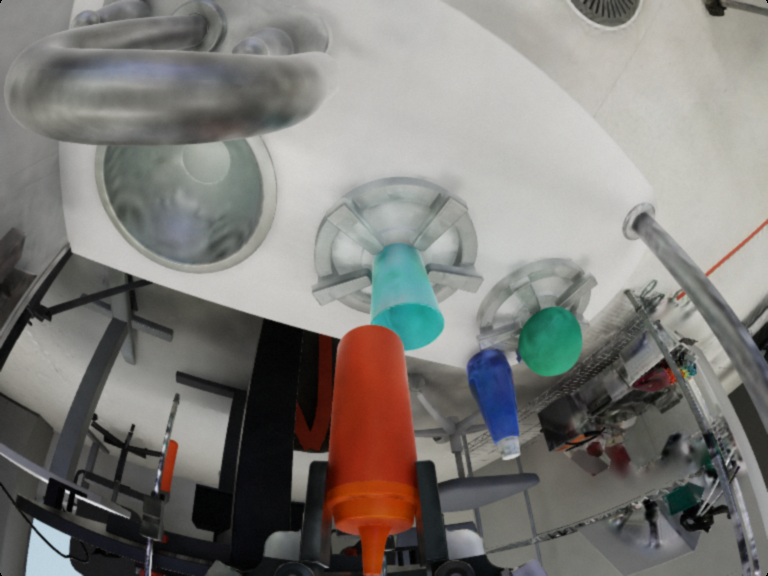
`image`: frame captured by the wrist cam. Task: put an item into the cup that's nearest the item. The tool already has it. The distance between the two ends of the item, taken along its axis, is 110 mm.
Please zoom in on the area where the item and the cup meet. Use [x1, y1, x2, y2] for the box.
[80, 140, 500, 560]
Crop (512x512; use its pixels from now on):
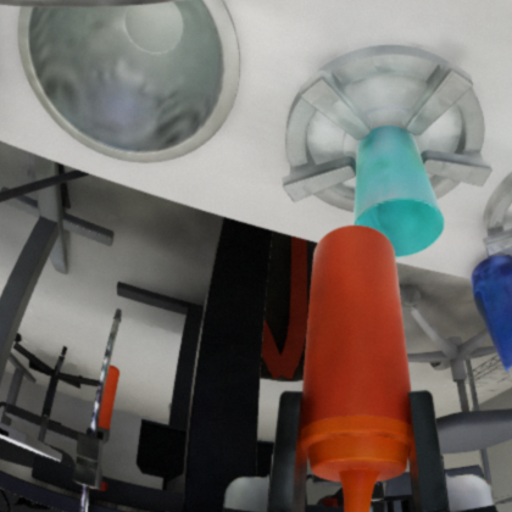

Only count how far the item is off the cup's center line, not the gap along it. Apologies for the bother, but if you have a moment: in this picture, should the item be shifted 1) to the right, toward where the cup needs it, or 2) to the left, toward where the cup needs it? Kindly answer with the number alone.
1

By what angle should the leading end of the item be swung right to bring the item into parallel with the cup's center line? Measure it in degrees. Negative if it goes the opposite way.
1.2

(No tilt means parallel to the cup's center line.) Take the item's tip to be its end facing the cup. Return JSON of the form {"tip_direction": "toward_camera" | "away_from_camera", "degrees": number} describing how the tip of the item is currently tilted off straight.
{"tip_direction": "away_from_camera", "degrees": 14.4}

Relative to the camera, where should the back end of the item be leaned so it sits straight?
Away from the camera

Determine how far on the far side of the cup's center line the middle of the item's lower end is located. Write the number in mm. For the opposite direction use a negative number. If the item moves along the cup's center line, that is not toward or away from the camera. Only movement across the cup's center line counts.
-22.8

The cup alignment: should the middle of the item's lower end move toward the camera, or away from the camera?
Away

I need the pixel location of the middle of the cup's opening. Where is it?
(398, 230)

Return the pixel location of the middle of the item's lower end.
(354, 256)

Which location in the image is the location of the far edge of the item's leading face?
(358, 285)

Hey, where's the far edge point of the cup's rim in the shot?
(399, 256)

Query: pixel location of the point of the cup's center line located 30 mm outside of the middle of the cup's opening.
(405, 278)

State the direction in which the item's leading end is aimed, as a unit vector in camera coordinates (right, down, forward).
[-0.07, -0.48, 0.87]

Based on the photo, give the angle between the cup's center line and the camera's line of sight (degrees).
51.1°

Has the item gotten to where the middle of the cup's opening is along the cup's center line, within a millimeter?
No

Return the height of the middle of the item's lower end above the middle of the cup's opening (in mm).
30.4 mm

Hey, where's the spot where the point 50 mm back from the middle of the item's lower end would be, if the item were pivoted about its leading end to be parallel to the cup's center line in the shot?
(360, 366)

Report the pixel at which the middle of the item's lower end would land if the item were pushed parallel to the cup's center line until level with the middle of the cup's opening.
(351, 205)

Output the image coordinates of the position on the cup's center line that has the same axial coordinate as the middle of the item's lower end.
(406, 279)

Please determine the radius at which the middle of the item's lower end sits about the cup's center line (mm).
31.8 mm
